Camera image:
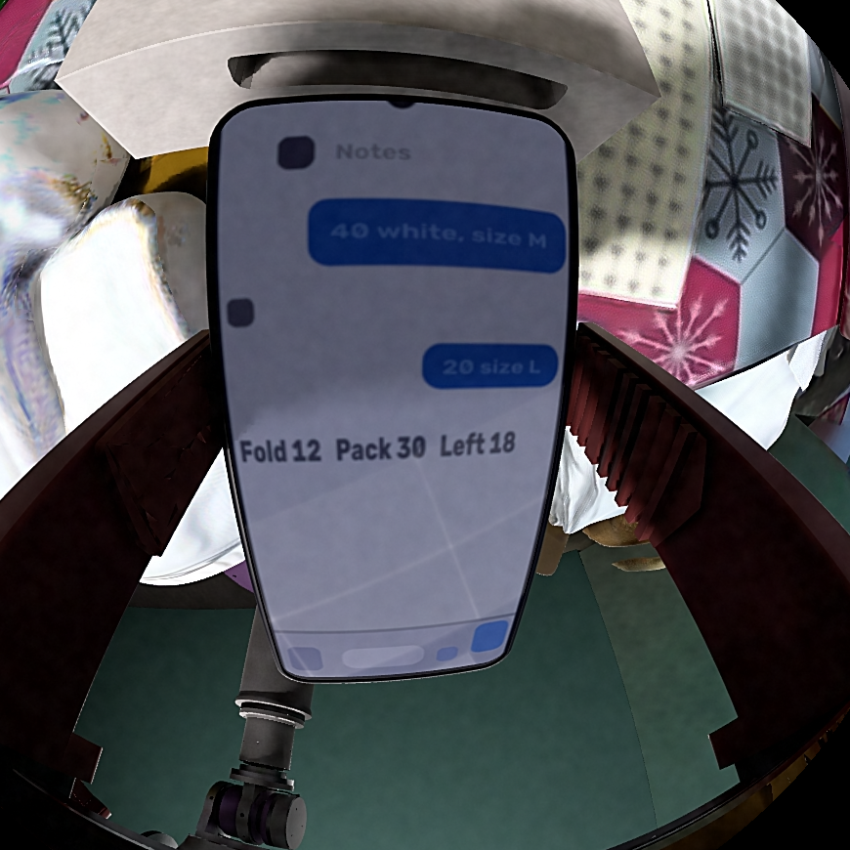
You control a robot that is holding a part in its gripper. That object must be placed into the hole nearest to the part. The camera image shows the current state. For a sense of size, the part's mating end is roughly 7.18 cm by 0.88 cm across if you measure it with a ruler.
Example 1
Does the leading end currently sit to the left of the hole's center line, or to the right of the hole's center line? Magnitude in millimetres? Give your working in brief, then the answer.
Leading end at (400, 99), hole at (402, 70)
Gap along the axis ≈ 13.2 mm
Pushed straight in, it lands at (399, 56)
Its miss has a component of 2.8 px left
Scale that way ≈ 4.76 px/mm
Offset = 2.8 / 4.76 = 0.6 mm
Final answer: 0.6 mm left
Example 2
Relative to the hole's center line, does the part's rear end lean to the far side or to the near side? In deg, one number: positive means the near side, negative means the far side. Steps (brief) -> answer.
If it were straight, the part would be seen about 50° from end-on
It's seen about 62° from end-on
Its rear end leans 62 - 50 = 12° to the far side, so its leading end points to the near side
Final answer: -12
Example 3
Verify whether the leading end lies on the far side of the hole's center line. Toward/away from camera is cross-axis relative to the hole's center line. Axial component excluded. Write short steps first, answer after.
Leading end at (400, 99), hole at (402, 70)
Gap along the axis ≈ 13.2 mm
Pushed straight in, it lands at (399, 56)
Its miss has a component of 14.4 px to the near side
Scale that way ≈ 2.95 px/mm
Offset = 14.4 / 2.95 = 4.9 mm
Final answer: No
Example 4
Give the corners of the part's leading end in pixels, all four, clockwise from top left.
(233, 98), (557, 114), (540, 127), (243, 114)
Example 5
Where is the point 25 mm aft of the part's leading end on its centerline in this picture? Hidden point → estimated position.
(401, 217)
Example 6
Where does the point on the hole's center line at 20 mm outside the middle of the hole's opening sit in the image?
(403, 139)
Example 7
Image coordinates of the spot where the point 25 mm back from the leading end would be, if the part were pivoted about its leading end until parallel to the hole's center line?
(401, 209)
